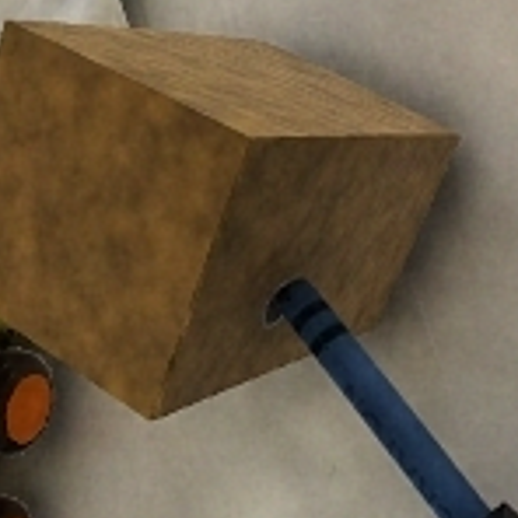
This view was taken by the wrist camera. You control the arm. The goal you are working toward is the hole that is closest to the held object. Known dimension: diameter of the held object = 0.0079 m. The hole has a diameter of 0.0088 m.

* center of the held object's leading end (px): [290, 290]
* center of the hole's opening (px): [279, 303]
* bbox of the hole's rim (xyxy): [264, 283, 293, 324]
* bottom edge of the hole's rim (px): [267, 324]
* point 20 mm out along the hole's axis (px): [366, 355]
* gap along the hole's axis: 0.17 cm
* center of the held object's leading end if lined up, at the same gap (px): [286, 308]
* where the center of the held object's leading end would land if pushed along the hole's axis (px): [283, 286]
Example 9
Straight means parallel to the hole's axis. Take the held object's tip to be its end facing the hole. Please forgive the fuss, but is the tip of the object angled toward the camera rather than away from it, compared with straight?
No
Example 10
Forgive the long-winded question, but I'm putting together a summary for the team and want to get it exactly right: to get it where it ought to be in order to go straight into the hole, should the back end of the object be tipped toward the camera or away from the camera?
Away
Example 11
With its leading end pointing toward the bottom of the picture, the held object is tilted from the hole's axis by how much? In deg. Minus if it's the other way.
-20
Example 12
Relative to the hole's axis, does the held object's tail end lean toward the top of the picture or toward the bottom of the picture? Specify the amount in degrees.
20° down
